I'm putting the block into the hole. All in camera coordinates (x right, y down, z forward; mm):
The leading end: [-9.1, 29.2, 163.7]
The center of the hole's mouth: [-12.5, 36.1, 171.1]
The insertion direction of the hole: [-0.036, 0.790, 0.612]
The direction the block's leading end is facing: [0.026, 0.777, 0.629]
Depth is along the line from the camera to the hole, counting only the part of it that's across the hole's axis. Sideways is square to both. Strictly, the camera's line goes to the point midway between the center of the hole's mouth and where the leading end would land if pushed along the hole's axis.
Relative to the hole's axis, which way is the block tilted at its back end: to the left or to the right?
Left
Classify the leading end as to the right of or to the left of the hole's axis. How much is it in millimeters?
Right, 2.9 mm
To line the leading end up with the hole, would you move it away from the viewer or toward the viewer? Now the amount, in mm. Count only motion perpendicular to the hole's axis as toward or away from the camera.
Away, 1.8 mm
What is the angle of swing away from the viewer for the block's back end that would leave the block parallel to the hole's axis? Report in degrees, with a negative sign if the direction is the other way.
1
